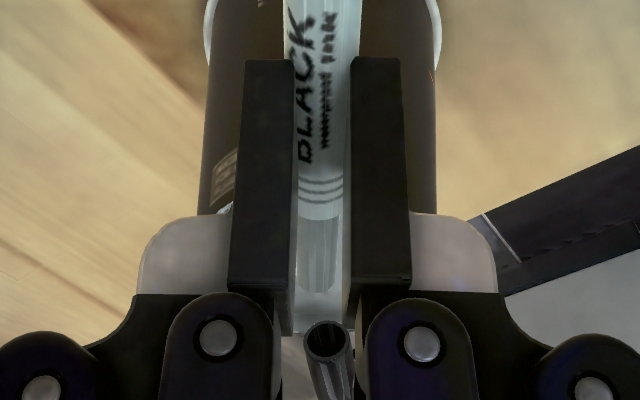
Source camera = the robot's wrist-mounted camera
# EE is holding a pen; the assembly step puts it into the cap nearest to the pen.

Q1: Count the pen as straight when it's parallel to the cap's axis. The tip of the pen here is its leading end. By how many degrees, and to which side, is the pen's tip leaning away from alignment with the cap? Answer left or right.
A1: 7.6 degrees, left
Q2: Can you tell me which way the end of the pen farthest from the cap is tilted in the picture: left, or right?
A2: Right
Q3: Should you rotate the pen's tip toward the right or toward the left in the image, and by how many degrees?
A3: Toward the right, 7.6°
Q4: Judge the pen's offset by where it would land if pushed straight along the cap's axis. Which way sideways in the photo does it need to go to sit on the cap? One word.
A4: left
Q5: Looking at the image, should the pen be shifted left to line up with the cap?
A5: Yes
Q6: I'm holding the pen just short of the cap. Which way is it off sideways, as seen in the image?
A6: Right.
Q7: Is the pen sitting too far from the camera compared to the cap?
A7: No
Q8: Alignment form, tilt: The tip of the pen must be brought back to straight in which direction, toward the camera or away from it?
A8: The tip must be brought back 4.9° toward the camera.
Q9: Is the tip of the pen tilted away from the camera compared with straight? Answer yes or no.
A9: yes
